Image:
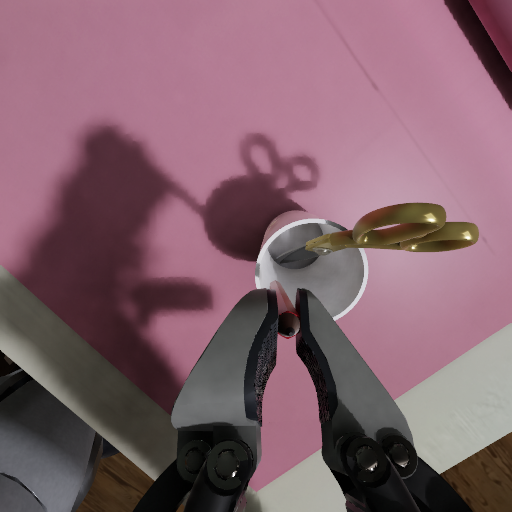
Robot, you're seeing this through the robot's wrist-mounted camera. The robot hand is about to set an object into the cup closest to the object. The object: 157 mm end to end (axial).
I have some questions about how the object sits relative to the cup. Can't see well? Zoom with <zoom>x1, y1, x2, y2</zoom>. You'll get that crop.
<zoom>90, 180, 380, 470</zoom>
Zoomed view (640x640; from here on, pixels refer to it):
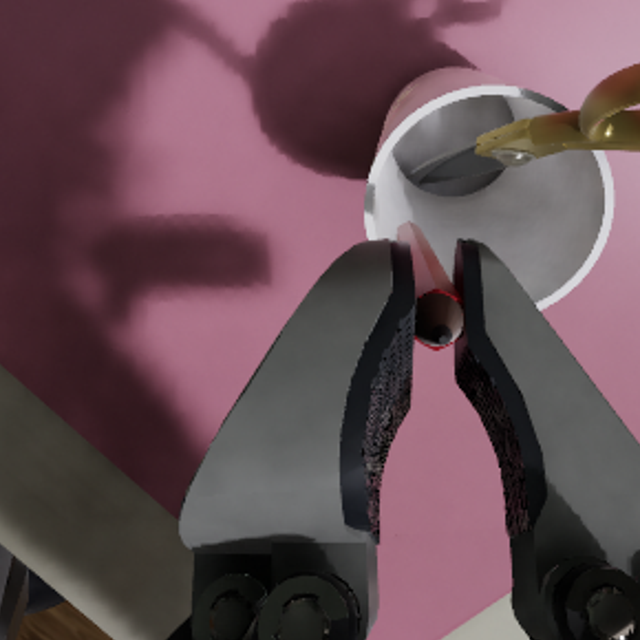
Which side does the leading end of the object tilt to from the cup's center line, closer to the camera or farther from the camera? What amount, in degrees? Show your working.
Leading end at (408, 234)
50 mm back along its center line: (413, 250)
If it were straight, that would be at (418, 303)
The difference has a component of 49.3 px closer to the camera
At about 3.56 px/mm, that's 49.3 / 3.56 = 13.8 mm
Its back end leans asin(13.8 / 50) = 16° that way, so its leading end points farther from the camera
Answer: farther, 16°
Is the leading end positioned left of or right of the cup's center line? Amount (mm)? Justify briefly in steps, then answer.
Leading end at (408, 234), cup at (488, 208)
Gap along the axis ≈ 8.8 mm
Pushed straight in, it lands at (407, 224)
Its miss has a component of 82.8 px left
Scale that way ≈ 3.01 px/mm
Offset = 82.8 / 3.01 = 27.5 mm
Answer: left, 27.5 mm
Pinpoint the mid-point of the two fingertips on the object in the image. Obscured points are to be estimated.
(429, 228)
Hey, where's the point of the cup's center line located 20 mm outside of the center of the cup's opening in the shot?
(498, 230)
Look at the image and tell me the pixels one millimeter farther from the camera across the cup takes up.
2.8
